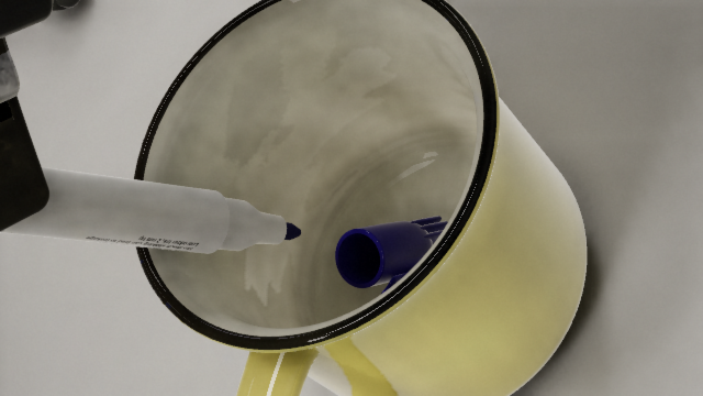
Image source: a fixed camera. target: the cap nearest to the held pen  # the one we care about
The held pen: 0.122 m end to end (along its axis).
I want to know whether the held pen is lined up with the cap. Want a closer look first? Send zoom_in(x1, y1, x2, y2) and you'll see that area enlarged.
zoom_in(170, 90, 430, 350)
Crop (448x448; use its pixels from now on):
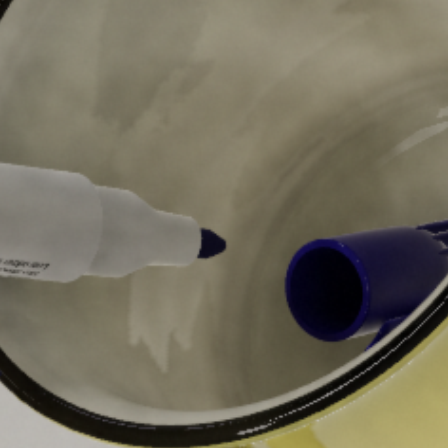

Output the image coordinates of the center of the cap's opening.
(326, 290)

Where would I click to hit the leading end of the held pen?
(224, 246)

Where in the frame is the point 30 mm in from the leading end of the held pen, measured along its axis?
(59, 226)

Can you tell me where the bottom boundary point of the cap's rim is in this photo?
(335, 334)

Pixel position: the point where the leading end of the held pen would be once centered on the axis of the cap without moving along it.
(274, 302)

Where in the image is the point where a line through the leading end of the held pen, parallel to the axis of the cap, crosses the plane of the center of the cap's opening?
(277, 236)

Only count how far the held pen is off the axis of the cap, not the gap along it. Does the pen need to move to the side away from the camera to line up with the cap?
No

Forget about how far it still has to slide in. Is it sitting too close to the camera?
No

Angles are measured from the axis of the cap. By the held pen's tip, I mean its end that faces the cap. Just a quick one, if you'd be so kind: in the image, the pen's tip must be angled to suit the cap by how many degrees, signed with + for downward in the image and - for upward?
-13°

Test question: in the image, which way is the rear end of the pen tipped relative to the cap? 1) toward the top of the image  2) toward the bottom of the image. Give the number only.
1

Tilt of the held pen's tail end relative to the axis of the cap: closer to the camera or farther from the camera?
farther

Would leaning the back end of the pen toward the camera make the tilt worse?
No

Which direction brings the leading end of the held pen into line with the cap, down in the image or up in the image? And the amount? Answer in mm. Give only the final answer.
down, 9.5 mm

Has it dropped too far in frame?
No
